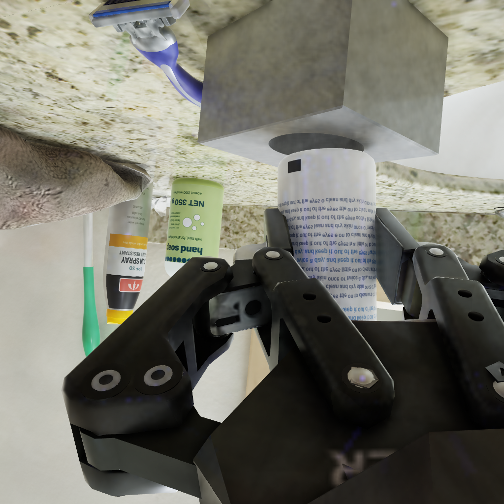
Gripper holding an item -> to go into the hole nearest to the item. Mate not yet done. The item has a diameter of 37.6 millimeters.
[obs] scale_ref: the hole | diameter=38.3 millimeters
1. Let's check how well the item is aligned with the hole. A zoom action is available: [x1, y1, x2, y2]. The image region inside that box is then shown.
[230, 100, 460, 330]
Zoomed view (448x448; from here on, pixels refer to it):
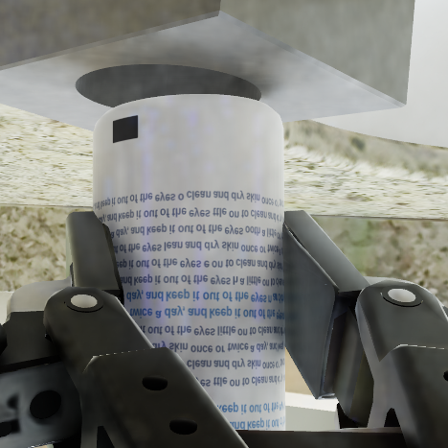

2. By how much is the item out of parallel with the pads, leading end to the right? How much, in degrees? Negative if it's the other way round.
1
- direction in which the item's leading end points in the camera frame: [0.01, -1.00, 0.04]

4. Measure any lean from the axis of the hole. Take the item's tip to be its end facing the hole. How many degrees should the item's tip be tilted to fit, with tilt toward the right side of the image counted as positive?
5°

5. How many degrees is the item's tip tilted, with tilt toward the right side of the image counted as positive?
-5°

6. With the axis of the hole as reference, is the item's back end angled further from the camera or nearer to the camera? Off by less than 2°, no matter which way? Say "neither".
neither
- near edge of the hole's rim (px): (168, 64)
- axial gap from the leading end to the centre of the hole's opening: 5.7 mm
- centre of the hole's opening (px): (166, 92)

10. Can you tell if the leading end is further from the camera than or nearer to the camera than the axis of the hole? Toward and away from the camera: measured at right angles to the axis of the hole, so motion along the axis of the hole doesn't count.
nearer

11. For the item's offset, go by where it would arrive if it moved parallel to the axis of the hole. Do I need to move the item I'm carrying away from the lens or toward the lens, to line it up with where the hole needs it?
I need to move it away from the lens.
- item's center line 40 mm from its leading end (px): (186, 314)
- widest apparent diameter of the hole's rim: 187 px
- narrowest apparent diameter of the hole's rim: 51 px
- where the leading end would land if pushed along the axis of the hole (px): (188, 86)
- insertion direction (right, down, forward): [0.09, -1.00, 0.02]
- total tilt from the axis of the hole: 5°
